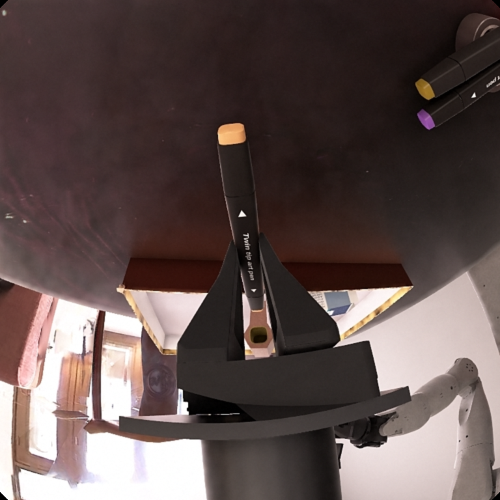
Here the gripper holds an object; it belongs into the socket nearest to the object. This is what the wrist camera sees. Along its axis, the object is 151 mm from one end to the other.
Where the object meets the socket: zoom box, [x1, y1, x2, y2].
[230, 250, 330, 350]
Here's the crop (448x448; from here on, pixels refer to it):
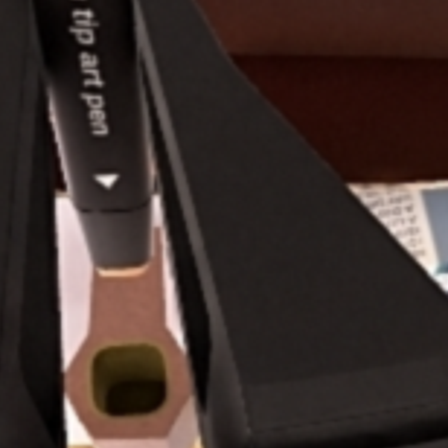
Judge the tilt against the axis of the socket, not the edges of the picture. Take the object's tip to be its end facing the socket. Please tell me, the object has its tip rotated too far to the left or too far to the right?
Too far to the left.
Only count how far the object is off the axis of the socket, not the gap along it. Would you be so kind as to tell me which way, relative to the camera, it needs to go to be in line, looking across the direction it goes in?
Away from the camera
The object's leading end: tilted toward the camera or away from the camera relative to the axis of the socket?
Toward
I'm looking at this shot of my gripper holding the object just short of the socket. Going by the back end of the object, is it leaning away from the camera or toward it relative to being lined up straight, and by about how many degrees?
Away from the camera, 3°
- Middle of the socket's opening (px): (128, 379)
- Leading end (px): (122, 253)
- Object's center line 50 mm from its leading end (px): (100, 107)
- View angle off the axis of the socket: 17°
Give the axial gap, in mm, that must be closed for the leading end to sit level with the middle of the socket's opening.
Hard to tell from this far: probably 85 to 115 mm. A closer look would settle it.
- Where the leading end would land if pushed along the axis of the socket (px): (154, 383)
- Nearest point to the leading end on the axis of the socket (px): (86, 248)
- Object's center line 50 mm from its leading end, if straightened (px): (89, 123)
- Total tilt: 4°
